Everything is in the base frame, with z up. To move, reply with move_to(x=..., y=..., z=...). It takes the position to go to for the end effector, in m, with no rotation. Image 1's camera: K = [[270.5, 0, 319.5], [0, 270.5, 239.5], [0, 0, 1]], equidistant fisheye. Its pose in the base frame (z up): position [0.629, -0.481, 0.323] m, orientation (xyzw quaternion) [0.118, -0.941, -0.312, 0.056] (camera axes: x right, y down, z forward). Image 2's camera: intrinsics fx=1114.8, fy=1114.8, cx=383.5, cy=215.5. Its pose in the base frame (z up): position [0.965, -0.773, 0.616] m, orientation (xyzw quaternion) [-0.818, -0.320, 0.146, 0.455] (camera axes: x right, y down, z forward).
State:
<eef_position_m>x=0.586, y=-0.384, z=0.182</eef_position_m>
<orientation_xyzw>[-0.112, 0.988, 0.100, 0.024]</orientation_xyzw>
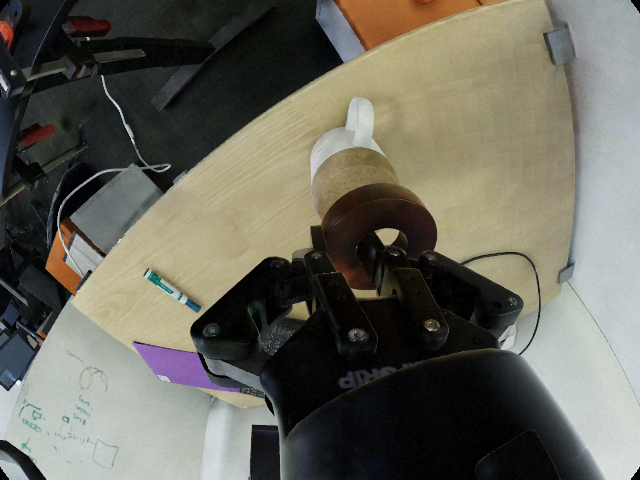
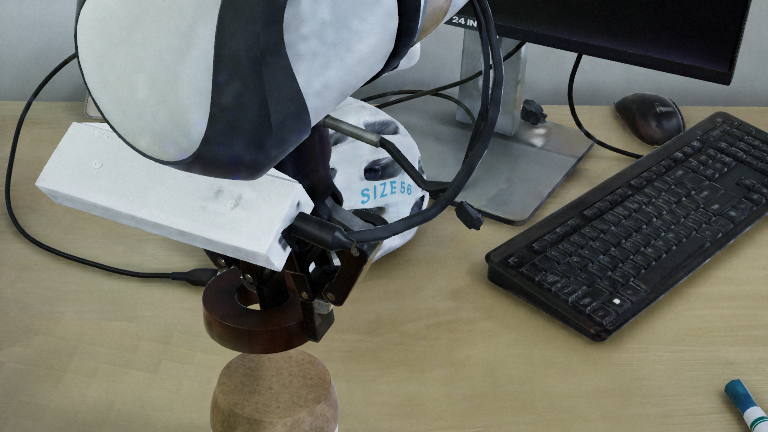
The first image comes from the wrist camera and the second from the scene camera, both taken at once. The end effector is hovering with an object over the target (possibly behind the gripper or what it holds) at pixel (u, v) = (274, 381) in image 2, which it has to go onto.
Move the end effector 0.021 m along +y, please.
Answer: move_to(x=0.586, y=-0.363, z=0.182)

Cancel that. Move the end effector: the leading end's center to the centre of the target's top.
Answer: move_to(x=0.582, y=-0.371, z=0.119)

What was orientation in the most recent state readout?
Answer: [-0.112, 0.988, 0.100, 0.024]
